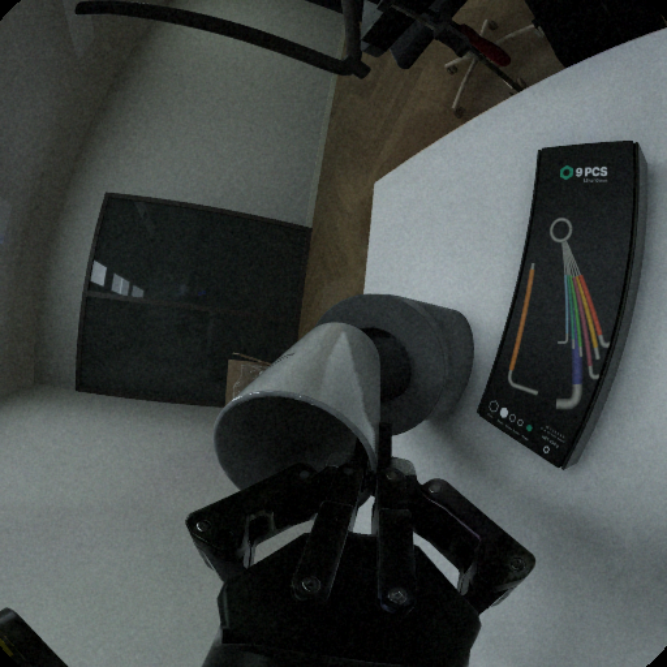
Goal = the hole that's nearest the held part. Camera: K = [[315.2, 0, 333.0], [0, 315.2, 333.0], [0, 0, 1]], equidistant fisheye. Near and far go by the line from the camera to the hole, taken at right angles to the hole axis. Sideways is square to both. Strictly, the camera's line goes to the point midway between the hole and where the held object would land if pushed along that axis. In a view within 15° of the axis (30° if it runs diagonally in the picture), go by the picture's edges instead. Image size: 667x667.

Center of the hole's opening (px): [370, 368]
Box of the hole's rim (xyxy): [332, 327, 411, 408]
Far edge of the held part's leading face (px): [305, 382]
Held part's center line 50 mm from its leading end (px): [324, 391]
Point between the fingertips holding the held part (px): [374, 434]
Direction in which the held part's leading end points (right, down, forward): [0.19, -0.32, 0.93]
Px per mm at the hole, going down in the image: 1.1
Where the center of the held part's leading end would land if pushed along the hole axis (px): [348, 357]
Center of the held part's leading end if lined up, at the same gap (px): [360, 375]
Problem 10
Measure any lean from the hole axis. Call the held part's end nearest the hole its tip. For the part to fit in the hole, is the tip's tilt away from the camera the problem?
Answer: Yes
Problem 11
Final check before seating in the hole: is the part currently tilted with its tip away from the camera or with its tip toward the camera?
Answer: It is tilted with its tip 5° away from the camera.
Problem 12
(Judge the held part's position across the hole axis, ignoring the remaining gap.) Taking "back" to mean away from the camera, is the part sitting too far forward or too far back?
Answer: too far back
